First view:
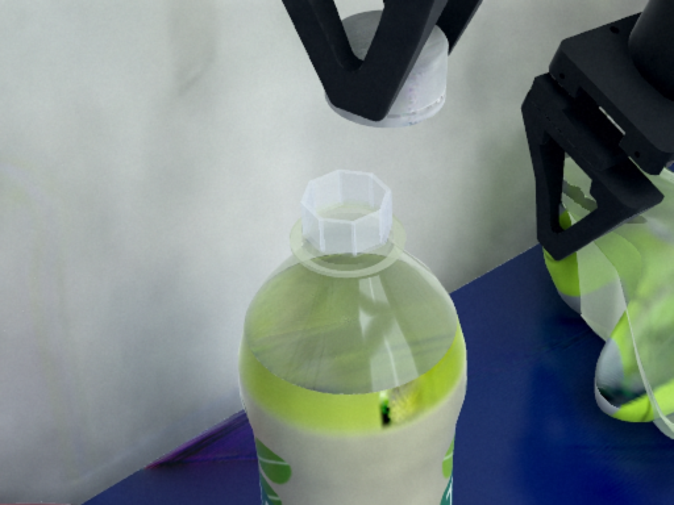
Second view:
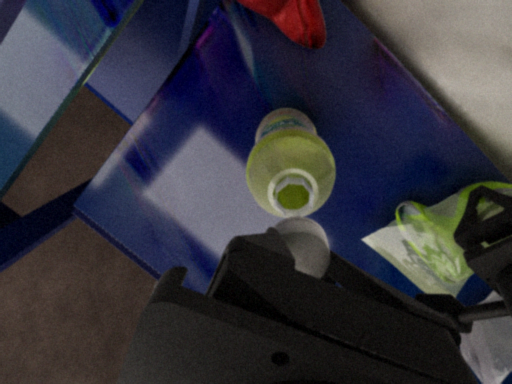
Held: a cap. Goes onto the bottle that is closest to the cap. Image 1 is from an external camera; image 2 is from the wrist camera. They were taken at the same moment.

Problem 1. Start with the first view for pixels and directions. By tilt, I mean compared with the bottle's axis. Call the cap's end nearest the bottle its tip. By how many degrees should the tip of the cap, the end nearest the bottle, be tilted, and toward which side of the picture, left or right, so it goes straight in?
4° to the right

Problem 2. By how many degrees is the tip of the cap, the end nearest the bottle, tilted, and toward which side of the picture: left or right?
4° to the left

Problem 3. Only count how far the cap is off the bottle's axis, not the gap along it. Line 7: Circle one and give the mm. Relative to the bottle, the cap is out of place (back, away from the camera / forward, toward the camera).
Forward, toward the camera, 1 mm

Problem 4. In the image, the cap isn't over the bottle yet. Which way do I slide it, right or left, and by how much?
Left, 11 mm

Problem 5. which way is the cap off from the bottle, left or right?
right

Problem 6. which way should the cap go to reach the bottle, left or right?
left
